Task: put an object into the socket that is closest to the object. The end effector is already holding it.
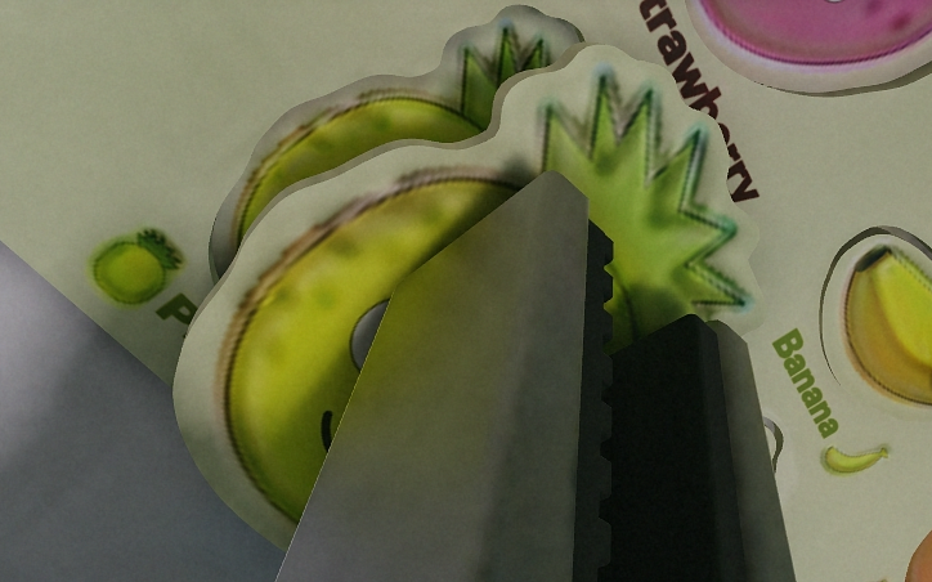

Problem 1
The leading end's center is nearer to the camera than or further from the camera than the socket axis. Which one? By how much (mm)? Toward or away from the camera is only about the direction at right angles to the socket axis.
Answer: 0.6 mm nearer

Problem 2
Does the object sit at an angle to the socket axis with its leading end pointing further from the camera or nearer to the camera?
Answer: further

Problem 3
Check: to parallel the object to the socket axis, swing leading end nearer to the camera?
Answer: yes

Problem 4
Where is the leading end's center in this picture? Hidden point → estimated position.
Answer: (484, 335)

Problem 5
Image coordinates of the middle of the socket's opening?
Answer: (446, 237)

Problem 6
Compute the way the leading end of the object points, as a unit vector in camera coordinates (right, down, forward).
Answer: [-0.24, -0.39, 0.89]

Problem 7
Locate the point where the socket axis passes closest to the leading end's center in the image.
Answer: (480, 341)

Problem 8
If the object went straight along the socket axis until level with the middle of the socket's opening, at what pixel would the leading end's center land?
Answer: (449, 232)

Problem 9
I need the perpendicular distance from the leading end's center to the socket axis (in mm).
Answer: 0.8
